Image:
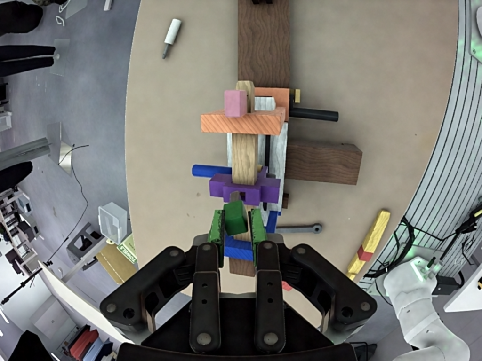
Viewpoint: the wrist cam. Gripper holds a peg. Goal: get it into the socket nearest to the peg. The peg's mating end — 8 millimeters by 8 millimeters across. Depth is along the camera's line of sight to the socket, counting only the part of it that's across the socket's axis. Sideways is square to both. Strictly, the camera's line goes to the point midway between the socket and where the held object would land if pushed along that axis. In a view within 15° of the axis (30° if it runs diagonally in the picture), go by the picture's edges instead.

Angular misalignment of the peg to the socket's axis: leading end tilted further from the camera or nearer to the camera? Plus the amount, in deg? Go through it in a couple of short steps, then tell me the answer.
Leading end at (235,193)
50 mm back along its center line: (234,225)
If it were straight, that would be at (218,224)
The difference has a component of 5.8 px nearer to the camera
At about 1.08 px/mm, that's 5.8 / 1.08 = 5.4 mm
Its tail end leans asin(5.4 / 50) = 6° that way, so its leading end points further from the camera
=> further, 6°
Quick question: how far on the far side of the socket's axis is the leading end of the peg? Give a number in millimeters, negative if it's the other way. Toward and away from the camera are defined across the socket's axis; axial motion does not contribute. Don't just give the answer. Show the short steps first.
Leading end at (235,193), socket at (240,196)
Gap along the axis ≈ 9.4 mm
Pushed straight in, it lands at (238,189)
Its miss has a component of 5.0 px nearer to the camera
Scale that way ≈ 0.9 px/mm
Offset = 5.0 / 0.9 = 5.6 mm
=> -5.6
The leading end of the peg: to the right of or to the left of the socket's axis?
left
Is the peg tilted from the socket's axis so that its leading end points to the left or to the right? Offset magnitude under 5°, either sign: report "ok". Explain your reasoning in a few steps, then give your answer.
Leading end at (235,193)
50 mm back along its center line: (234,225)
If it were straight, that would be at (218,224)
The difference has a component of 15.1 px to the right
At about 1.4 px/mm, that's 15.1 / 1.4 = 10.8 mm
Its tail end leans asin(10.8 / 50) = 12° that way, so its leading end points to the left
=> left
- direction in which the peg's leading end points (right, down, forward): [-0.01, -0.40, 0.92]
